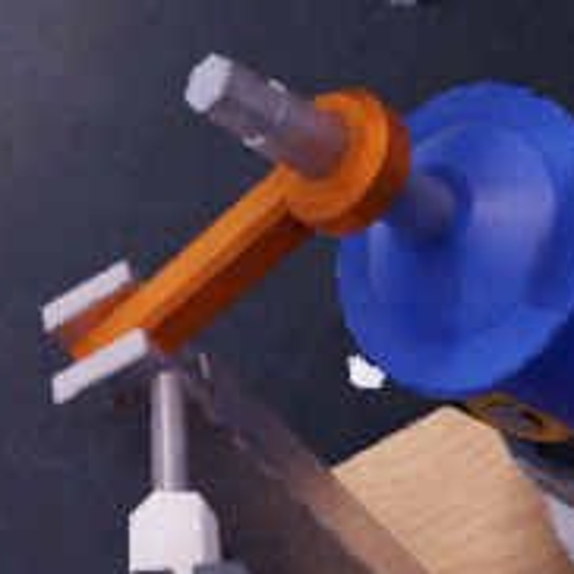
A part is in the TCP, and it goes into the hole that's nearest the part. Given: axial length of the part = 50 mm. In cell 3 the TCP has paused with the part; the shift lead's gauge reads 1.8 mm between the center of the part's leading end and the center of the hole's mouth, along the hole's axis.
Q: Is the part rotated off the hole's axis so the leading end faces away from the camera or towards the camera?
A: away
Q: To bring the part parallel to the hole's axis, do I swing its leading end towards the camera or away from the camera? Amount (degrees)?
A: 8° towards
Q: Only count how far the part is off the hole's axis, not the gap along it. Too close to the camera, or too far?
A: Too close.
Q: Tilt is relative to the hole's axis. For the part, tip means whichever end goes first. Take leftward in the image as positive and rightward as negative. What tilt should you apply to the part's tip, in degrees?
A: 8°
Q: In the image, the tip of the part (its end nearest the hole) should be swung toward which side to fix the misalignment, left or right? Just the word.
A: left
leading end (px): (167, 380)
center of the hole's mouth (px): (128, 403)
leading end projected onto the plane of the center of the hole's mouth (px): (165, 372)
